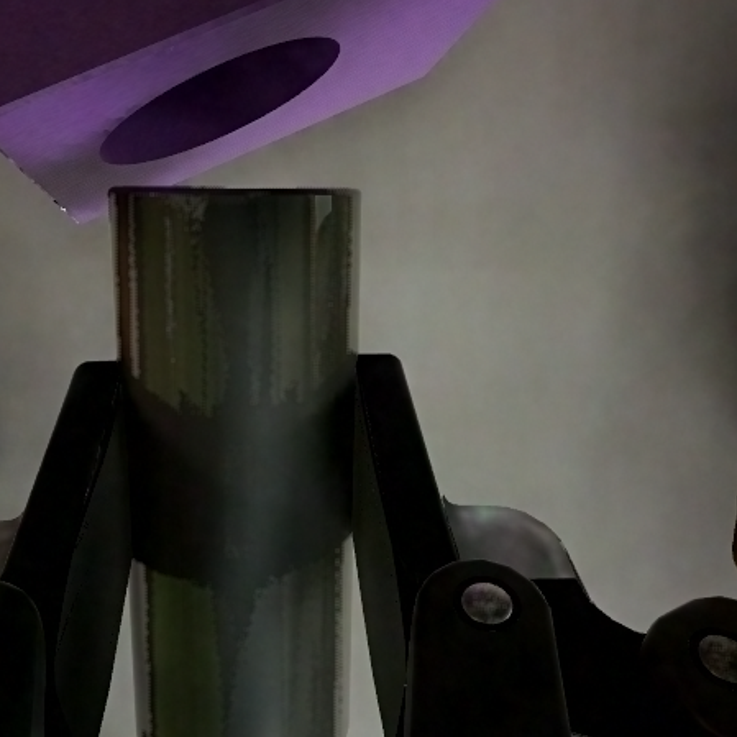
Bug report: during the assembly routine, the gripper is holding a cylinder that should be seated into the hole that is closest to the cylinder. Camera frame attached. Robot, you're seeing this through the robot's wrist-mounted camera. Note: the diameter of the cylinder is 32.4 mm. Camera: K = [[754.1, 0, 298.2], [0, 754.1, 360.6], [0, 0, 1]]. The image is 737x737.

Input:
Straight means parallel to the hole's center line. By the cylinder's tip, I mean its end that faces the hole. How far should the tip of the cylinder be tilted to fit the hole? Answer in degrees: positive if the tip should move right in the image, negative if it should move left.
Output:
-24°
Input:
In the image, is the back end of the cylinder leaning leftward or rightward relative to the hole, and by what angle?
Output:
Leftward, 24°
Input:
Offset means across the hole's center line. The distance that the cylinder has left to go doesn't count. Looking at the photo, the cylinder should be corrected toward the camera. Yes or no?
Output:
No
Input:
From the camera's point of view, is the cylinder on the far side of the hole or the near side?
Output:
The near side
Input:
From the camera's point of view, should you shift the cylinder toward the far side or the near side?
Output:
The far side
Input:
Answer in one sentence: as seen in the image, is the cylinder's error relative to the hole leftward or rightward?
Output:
Its error is leftward.
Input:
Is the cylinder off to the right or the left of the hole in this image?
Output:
The left
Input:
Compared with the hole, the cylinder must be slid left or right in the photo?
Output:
Right
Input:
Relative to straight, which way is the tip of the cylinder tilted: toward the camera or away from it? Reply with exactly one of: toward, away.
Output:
toward
